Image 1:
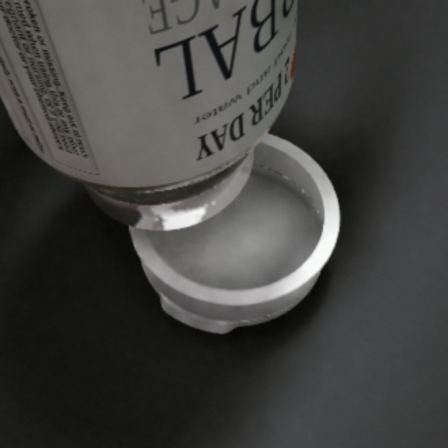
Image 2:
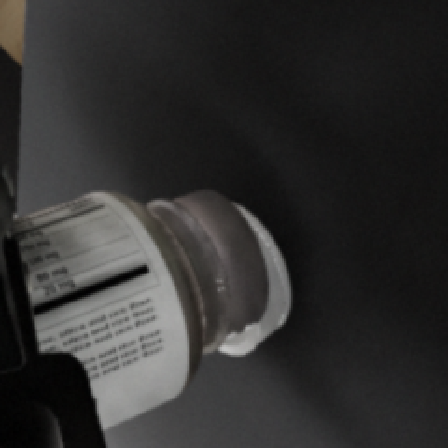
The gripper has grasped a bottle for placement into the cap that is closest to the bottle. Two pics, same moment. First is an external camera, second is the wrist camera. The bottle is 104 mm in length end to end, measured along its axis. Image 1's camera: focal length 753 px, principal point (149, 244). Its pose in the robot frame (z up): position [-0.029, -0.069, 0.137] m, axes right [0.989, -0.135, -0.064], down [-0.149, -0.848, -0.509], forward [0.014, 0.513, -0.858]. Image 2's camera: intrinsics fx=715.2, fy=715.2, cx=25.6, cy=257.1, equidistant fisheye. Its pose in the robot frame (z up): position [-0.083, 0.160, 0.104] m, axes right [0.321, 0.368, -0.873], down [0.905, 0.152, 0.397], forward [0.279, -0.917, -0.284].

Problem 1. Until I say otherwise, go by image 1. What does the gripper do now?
Swing the bottle's rear end 4.5 degrees right and 2.4 degrees away from the camera, pivoting on its leading end. Move the bottle 13 mm right and 12 mm towards the camera. Then slide it straight in.
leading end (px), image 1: (166, 154)
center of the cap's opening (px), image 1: (232, 209)
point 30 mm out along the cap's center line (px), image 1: (238, 107)
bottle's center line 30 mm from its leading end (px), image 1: (143, 51)
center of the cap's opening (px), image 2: (206, 286)
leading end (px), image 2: (222, 260)
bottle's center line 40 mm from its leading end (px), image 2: (75, 318)
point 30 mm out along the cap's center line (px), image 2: (112, 336)
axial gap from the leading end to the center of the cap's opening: 2 mm
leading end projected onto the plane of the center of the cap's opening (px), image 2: (229, 256)
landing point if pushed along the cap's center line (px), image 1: (166, 161)
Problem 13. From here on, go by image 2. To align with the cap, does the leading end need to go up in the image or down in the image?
down
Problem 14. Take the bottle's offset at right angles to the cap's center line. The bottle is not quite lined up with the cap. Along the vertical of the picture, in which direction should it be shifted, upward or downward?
Downward
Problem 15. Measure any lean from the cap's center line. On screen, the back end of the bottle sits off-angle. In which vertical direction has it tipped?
Up
